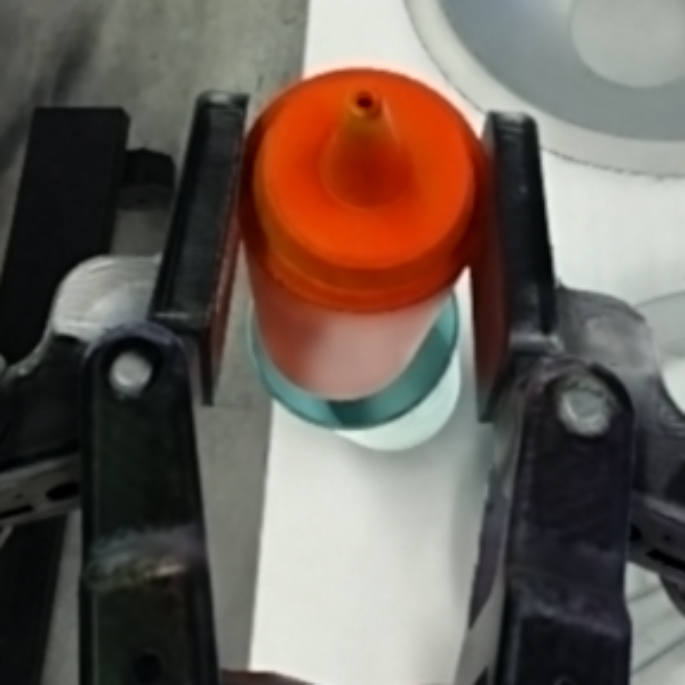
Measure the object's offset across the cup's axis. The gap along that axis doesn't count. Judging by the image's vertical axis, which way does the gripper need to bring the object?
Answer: Up

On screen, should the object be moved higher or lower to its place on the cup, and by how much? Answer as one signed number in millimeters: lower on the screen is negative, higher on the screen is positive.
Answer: +2.3 mm

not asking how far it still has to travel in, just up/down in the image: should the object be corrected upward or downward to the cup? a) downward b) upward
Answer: b

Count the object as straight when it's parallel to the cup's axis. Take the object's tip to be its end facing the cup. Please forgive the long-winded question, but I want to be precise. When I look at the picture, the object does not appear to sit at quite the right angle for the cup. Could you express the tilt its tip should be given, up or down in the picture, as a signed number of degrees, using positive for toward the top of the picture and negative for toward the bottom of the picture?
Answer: -1.7°

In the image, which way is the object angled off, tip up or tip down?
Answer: Tip up

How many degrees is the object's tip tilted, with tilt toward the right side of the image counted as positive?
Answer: -11.7°

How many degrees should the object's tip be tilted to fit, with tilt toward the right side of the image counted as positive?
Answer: 11.7°
